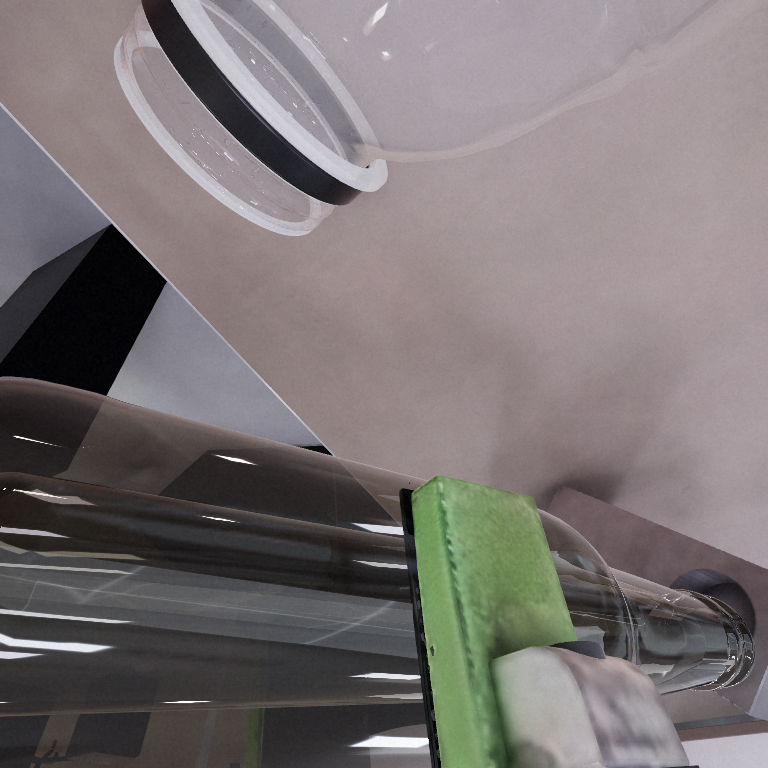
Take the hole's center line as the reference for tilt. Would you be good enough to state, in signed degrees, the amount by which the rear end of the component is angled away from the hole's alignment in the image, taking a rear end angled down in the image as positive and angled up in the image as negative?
+8°
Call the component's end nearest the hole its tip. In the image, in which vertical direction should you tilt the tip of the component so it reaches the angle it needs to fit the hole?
Down
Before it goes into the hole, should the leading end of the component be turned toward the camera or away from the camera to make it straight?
toward
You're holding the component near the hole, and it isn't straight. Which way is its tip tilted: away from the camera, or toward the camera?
away
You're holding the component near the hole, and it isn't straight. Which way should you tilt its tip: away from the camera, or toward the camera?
toward
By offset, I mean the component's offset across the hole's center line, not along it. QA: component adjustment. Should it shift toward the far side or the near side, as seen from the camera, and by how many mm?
Far side, 5 mm
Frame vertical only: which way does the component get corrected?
Toward the top
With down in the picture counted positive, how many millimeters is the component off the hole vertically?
8 mm
